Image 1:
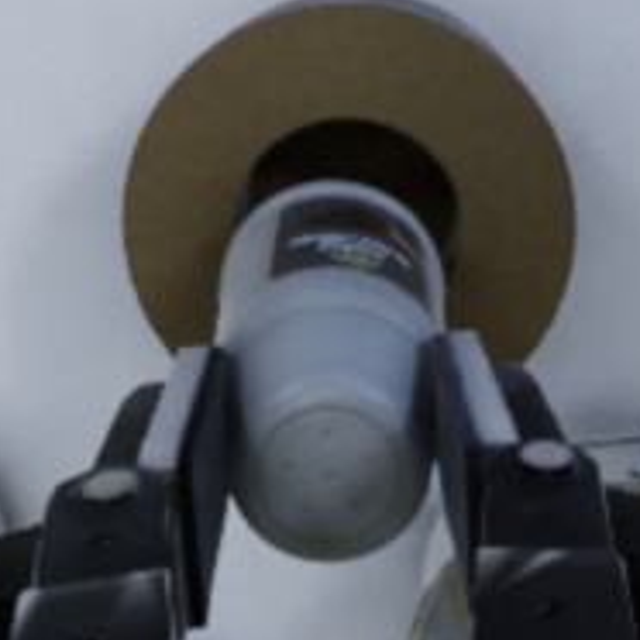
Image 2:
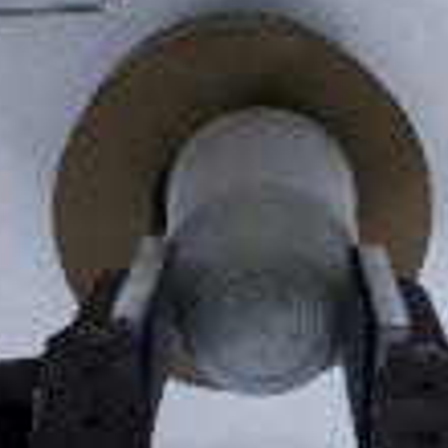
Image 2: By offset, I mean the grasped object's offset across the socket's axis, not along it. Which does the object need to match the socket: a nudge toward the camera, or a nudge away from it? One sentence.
It needs a nudge away from the camera.

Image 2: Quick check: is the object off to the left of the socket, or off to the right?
It's off to the right.

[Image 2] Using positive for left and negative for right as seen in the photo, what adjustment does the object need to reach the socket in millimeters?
+4.7 mm

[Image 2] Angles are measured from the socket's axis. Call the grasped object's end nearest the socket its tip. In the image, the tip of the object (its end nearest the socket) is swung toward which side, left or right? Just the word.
right
